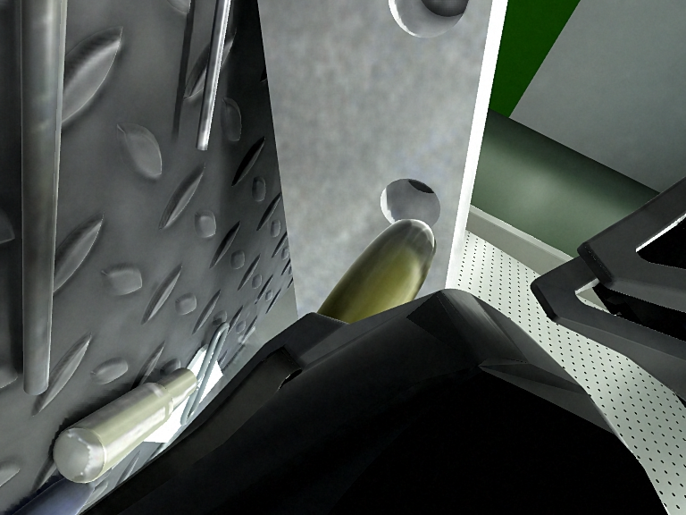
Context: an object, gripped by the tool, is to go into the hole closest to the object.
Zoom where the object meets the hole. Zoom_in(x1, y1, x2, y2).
zoom_in(350, 150, 560, 360)
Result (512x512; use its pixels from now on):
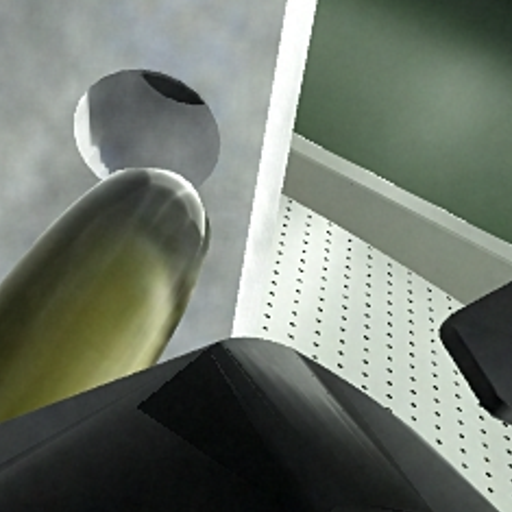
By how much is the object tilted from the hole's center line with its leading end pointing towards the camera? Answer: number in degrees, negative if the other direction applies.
6
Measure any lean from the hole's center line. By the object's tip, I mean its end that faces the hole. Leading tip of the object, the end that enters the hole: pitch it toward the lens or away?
Away
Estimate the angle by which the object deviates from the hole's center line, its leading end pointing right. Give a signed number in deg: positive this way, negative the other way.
7
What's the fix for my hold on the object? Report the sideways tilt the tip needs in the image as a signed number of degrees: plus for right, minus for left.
-7°
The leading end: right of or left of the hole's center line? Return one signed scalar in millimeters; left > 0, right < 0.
-5.8
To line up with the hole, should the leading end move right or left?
left
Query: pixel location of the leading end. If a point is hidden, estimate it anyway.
[164, 202]
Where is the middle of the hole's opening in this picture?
[145, 137]
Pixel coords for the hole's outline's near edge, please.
[173, 77]
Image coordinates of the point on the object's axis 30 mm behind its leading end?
[48, 366]
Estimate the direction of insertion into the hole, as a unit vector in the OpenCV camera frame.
[0.38, -0.59, 0.71]
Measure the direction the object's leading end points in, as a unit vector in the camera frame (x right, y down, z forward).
[0.50, -0.60, 0.62]
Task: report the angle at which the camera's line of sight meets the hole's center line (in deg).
34°
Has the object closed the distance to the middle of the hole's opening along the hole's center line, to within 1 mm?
no
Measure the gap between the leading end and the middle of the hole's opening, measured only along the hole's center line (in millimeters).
12.6 mm
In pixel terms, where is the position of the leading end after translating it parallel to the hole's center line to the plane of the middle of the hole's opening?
[189, 149]
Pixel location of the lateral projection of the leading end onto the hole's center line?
[117, 189]
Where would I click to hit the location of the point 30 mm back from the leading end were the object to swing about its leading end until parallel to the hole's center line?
[87, 365]
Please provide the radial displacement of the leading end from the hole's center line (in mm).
5.9 mm
